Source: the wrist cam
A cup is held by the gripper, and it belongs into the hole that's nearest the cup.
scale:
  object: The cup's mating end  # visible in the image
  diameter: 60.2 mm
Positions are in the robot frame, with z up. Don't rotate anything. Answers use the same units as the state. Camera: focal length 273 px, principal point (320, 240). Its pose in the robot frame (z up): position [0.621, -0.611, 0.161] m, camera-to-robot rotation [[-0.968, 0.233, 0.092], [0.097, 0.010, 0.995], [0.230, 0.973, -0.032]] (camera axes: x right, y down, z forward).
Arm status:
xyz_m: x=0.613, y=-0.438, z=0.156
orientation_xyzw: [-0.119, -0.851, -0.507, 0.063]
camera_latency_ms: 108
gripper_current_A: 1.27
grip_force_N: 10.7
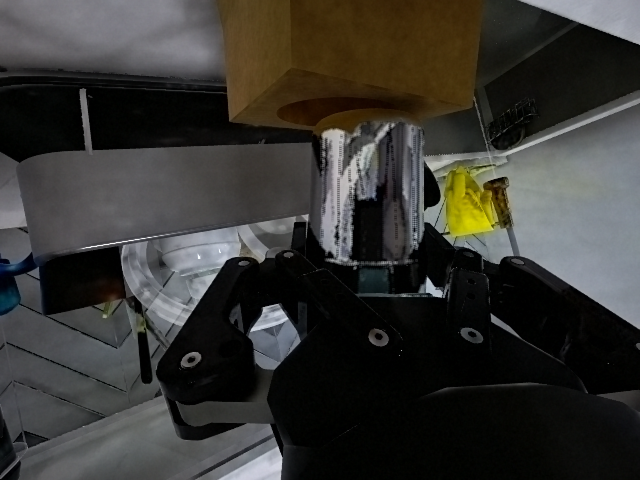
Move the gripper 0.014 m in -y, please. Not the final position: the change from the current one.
x=0.000, y=-0.014, z=0.000
